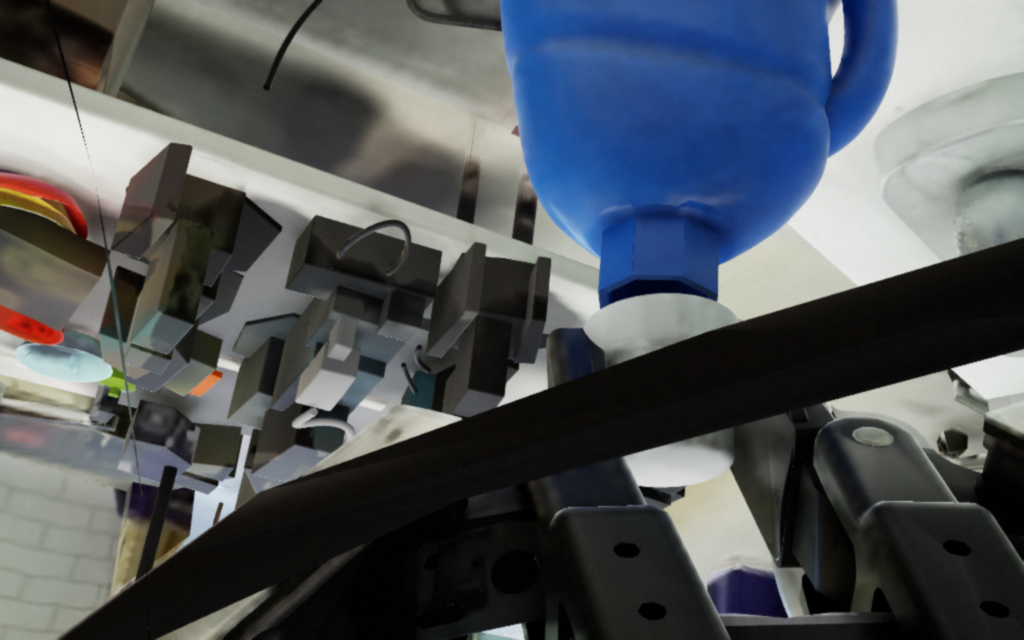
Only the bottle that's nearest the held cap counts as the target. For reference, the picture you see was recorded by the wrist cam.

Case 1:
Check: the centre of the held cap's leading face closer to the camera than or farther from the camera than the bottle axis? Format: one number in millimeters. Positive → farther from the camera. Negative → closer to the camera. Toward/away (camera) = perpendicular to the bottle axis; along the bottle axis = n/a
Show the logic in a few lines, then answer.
Leading end at (659, 329), bottle at (657, 304)
Gap along the axis ≈ 3.1 mm
Pushed straight on, it lands at (660, 311)
Its miss has a component of 7.0 px farther from the camera
Scale that way ≈ 2.96 px/mm
Offset = 7.0 / 2.96 = 2.4 mm
Answer: 2.4
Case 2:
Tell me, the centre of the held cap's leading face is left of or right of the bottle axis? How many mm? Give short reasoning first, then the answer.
Leading end at (659, 329), bottle at (657, 304)
Gap along the axis ≈ 3.1 mm
Pushed straight on, it lands at (660, 311)
Its miss has a component of 3.2 px right
Scale that way ≈ 6.27 px/mm
Offset = 3.2 / 6.27 = 0.5 mm
Answer: 0.5 mm right
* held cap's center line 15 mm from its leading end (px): (667, 415)
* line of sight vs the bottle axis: 61 degrees
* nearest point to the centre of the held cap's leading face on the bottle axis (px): (656, 322)
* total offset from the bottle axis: 2.4 mm
